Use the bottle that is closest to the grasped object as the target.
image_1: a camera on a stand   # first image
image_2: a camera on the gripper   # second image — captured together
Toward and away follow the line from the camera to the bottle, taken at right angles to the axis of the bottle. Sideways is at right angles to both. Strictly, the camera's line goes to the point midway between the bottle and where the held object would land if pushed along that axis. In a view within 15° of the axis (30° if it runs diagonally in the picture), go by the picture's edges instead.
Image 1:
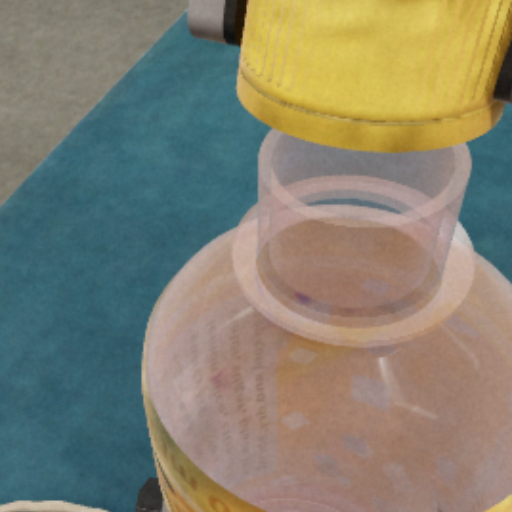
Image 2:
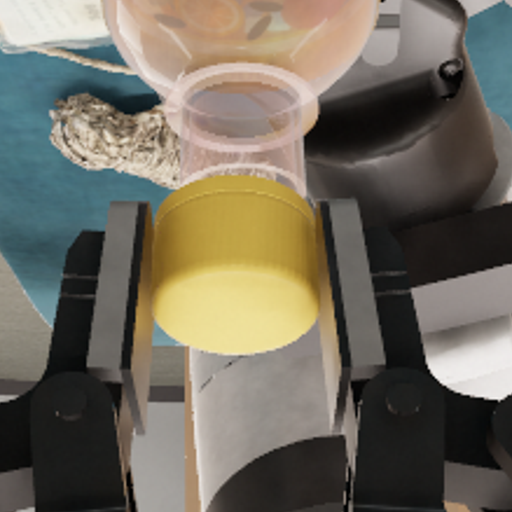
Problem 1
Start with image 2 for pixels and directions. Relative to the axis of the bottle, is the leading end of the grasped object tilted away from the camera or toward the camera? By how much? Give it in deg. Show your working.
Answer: If it were straight, the grasped object would be seen about 65° from end-on
It's seen about 51° from end-on
Its rear end leans 65 - 51 = 14° toward the camera, so its leading end points away from the camera
=> Away, 14°
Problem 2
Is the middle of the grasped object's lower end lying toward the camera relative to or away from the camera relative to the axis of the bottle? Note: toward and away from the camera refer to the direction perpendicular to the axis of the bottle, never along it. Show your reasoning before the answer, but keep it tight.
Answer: Image 2: leading end at [234, 228], bottle at [242, 194]
Image 1: leading end at [362, 91], bottle at [359, 157]
Let g be the gap along the axis, d the offset away from image 2's camera, and s the offset to the right in image 2
s ≈ -1.7 mm
In image 2 it looks 6.5 mm out along the axis: 0.89 g + 0.46 d = 6.5
In image 1 it looks 8.4 mm out along the axis: 0.73 g - 0.65 d - 0.21 s = 8.4
Solving: g = 8.7 mm, d = -2.6 mm
=> Toward
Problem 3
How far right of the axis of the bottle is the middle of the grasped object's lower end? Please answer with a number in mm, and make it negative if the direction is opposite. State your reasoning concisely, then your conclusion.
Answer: Leading end at [234, 228], bottle at [242, 194]
Gap along the axis ≈ 8.7 mm
Pushed straight on, it lands at [234, 188]
Its miss has a component of 8.5 px left
Scale that way ≈ 5.09 px/mm
Offset = 8.5 / 5.09 = 1.7 mm
=> -1.7
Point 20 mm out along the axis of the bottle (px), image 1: [378, 31]
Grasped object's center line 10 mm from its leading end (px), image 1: [379, 15]
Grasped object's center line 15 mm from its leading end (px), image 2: [235, 291]
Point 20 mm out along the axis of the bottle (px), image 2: [245, 287]
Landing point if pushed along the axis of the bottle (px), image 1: [355, 141]
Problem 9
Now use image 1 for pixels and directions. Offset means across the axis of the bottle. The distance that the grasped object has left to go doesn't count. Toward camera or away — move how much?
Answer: 3.0 mm toward the camera.
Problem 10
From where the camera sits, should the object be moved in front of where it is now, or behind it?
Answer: in front
